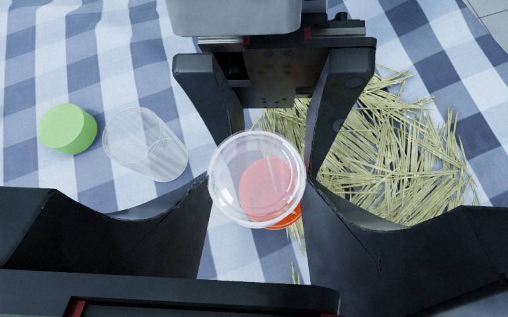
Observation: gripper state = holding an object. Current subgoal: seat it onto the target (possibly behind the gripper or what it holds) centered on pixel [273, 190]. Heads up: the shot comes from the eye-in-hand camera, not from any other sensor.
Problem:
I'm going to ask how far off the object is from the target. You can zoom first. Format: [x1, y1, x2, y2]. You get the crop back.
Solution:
[150, 137, 330, 317]
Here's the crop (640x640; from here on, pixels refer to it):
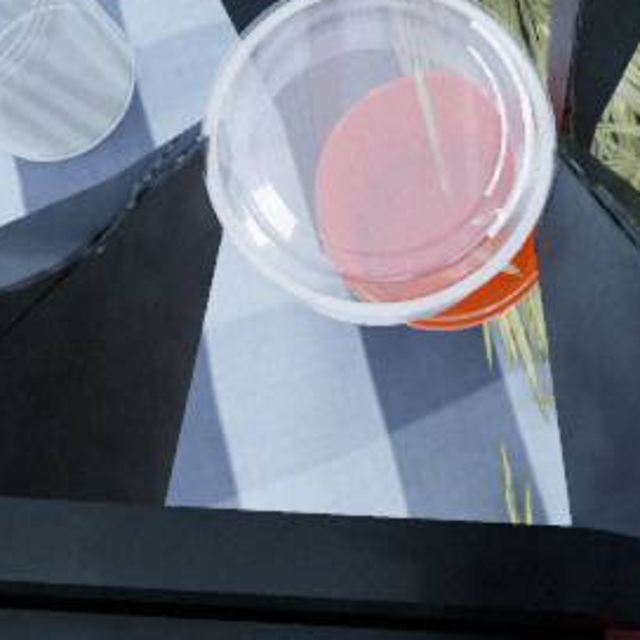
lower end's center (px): [378, 178]
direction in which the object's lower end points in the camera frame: [0.01, 0.30, 0.95]
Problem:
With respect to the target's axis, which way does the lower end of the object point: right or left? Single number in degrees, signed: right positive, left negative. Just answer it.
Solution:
-5
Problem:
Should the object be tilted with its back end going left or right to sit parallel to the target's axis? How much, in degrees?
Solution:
left, 5 deg
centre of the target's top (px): [437, 189]
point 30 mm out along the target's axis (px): [431, 150]
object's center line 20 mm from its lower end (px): [378, 150]
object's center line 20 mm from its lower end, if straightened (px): [366, 150]
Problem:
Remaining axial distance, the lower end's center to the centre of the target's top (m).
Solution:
Unclear from nearly end-on: about 0.0100 to 0.0290 m. A look from the side would help.
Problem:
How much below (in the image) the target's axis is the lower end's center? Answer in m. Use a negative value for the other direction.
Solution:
+0.0003
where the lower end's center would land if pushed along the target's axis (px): [384, 192]
